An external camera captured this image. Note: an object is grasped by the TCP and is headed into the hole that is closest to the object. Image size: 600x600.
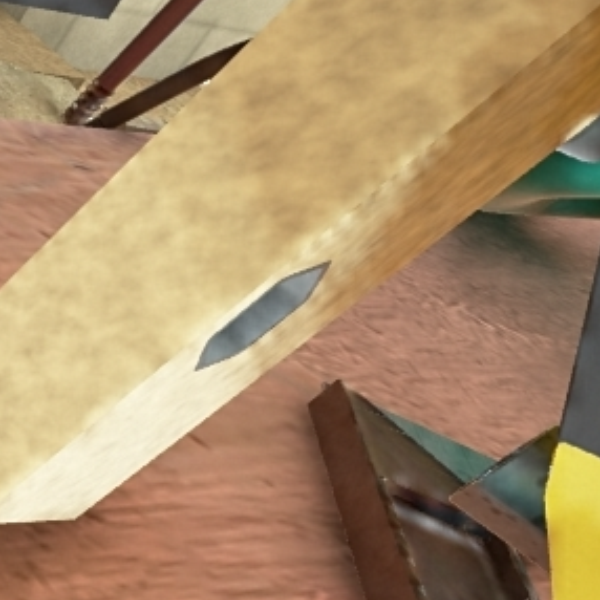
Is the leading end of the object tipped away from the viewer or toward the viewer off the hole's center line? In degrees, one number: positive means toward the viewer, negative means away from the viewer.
4
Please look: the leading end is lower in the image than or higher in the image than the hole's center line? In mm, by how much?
3.5 mm higher
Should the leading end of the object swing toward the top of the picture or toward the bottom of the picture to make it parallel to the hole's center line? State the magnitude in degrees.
3 degrees up
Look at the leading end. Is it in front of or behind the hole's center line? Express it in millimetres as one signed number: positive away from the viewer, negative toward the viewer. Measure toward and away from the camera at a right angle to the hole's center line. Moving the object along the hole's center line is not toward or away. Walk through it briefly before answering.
Leading end at [499, 462], hole at [259, 318]
Gap along the axis ≈ 26.0 mm
Pushed straight in, it lands at [300, 309]
Its miss has a component of 19.0 px away from the viewer
Scale that way ≈ 1.9 px/mm
Offset = 19.0 / 1.9 = 10.0 mm
Answer: 10.0
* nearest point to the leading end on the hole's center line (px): [463, 480]
